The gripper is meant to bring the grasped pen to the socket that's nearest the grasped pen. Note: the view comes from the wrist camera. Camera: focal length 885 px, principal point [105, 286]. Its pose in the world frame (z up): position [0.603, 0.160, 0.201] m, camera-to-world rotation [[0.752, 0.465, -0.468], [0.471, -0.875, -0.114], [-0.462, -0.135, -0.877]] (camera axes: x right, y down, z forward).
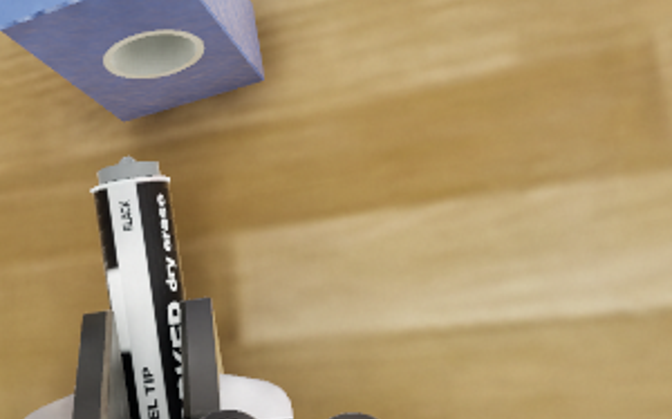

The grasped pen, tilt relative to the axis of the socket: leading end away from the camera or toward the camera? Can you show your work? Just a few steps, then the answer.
If it were straight, the grasped pen would be seen about 70° from end-on
It's seen about 80° from end-on
Its rear end leans 80 - 70 = 10° away from the camera, so its leading end points toward the camera
=> Toward

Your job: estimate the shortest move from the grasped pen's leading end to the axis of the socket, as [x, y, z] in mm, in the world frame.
[7.5, 6.1, -0.1]

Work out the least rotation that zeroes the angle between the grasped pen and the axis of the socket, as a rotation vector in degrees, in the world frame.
[-8, -6, 3]

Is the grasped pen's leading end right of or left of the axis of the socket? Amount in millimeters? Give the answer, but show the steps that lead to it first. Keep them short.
Leading end at [126, 156], socket at [153, 55]
Gap along the axis ≈ 21.2 mm
Pushed straight in, it lands at [115, 68]
Its miss has a component of 39.9 px left
Scale that way ≈ 4.47 px/mm
Offset = 39.9 / 4.47 = 8.9 mm
=> Left, 8.9 mm

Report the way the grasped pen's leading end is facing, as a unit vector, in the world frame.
[-0.58, 0.80, 0.17]

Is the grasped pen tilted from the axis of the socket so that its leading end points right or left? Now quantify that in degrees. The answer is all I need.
Left, 1°

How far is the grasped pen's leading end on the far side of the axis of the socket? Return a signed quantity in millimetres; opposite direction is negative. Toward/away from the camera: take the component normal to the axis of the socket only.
3.6

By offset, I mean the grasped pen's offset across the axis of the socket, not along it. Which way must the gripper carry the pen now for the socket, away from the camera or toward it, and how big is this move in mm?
Toward the camera, 3.6 mm.

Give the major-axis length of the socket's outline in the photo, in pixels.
86 px

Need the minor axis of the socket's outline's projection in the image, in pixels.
39 px

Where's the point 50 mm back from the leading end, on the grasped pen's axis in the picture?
[158, 380]

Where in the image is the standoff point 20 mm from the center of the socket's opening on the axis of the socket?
[165, 140]
